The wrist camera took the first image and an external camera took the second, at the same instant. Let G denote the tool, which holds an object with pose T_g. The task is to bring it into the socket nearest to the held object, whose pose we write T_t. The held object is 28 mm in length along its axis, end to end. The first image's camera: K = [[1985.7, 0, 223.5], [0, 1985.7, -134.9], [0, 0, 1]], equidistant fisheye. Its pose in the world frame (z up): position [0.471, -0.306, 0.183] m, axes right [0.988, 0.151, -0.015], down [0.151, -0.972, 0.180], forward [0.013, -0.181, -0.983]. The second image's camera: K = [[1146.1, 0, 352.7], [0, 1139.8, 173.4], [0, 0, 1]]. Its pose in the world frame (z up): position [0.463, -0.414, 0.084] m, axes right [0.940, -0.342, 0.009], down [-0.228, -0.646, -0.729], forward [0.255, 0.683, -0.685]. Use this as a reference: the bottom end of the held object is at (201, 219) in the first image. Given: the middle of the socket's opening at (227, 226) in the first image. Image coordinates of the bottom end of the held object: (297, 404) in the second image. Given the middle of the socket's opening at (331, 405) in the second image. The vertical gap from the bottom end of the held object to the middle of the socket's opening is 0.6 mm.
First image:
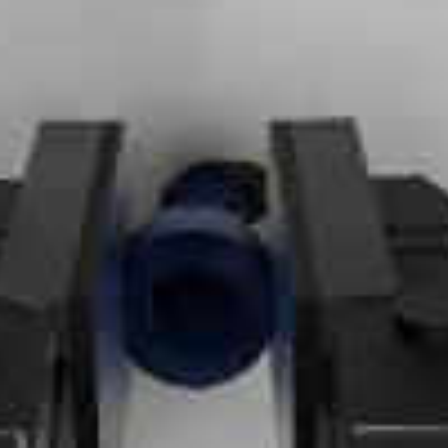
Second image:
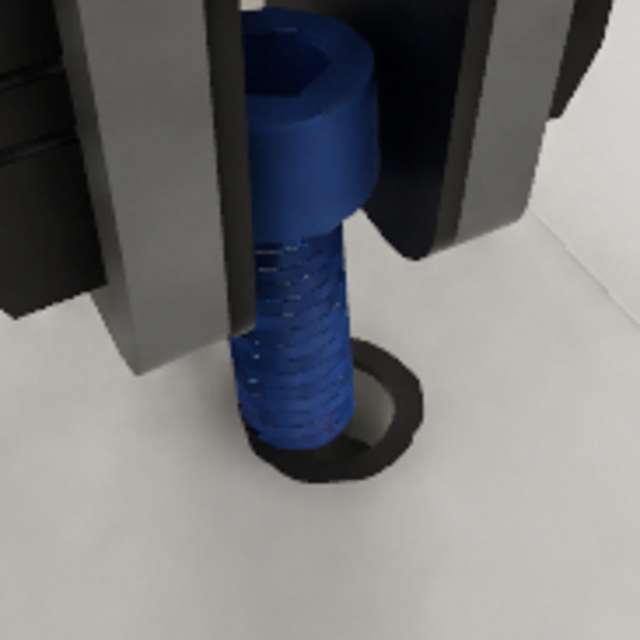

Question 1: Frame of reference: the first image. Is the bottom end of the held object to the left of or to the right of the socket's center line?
Left
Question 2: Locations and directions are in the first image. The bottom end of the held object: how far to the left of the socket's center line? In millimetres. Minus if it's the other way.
2.3
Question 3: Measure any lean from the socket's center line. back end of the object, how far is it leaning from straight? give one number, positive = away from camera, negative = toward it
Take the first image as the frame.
-6°
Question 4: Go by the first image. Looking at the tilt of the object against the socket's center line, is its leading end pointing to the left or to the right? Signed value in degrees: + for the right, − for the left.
-1
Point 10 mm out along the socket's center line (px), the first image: (225, 267)
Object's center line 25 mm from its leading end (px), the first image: (197, 299)
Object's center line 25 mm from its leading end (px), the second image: (271, 111)
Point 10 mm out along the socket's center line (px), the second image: (331, 315)
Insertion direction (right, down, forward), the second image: [-0.01, 0.73, 0.68]
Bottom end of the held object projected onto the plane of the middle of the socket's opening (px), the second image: (297, 409)
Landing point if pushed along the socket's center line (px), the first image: (201, 216)
